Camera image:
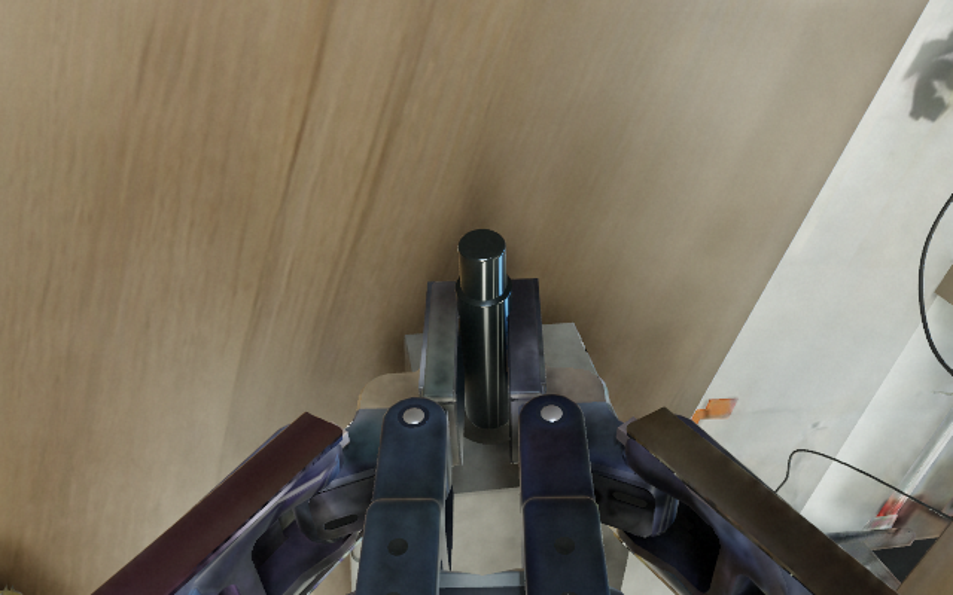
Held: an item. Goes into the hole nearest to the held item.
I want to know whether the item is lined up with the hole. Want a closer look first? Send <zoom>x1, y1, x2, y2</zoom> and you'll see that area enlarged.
<zoom>330, 190, 630, 490</zoom>
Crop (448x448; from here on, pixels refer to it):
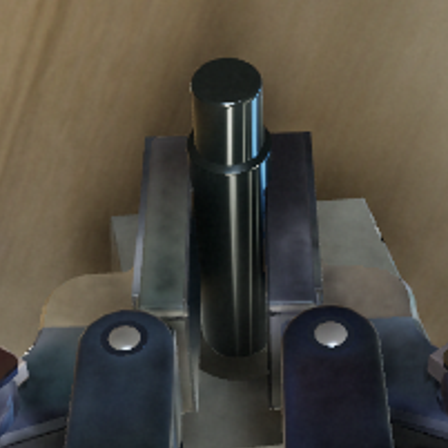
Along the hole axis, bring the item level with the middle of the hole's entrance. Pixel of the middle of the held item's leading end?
(237, 343)
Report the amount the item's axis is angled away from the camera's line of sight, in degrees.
35
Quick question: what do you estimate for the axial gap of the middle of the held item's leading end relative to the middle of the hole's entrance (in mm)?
3.4
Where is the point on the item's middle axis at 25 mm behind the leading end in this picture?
(233, 231)
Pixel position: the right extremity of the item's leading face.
(274, 329)
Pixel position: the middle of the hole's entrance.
(235, 345)
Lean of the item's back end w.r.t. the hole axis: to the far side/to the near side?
near side
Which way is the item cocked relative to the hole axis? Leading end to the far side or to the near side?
far side
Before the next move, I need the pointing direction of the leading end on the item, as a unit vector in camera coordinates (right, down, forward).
[0.04, 0.68, 0.73]
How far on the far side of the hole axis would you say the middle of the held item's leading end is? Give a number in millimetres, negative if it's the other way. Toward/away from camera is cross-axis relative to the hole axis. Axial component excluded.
+0.4
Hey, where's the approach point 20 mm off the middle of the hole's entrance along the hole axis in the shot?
(240, 251)
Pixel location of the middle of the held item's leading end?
(238, 328)
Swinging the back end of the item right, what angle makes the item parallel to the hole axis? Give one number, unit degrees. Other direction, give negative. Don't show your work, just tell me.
+4
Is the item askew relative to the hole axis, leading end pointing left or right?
right
